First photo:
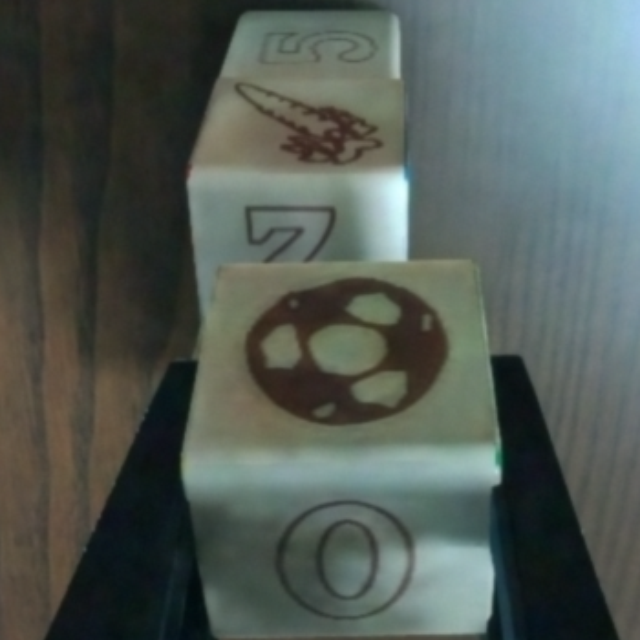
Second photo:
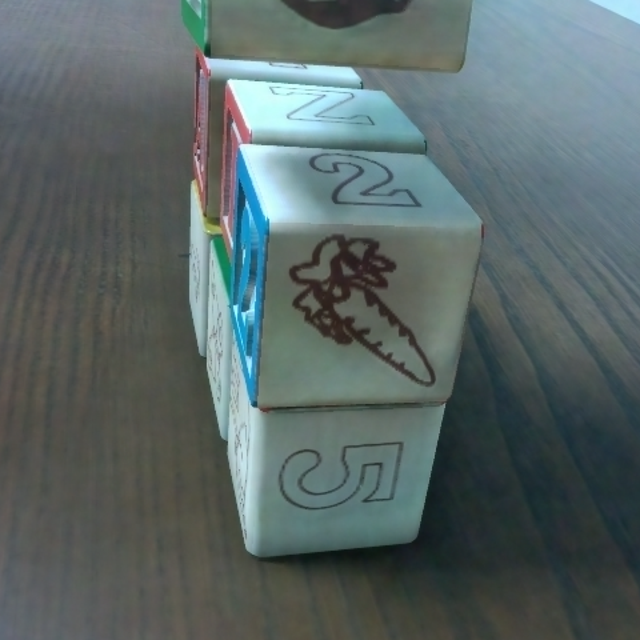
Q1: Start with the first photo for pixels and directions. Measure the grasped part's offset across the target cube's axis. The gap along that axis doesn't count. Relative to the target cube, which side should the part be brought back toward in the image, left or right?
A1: Left

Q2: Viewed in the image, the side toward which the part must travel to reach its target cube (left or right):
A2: Left

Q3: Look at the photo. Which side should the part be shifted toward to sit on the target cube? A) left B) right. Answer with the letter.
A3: A

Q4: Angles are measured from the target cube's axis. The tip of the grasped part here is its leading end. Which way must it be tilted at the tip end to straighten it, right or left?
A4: right

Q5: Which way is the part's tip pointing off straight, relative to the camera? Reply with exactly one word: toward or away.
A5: toward
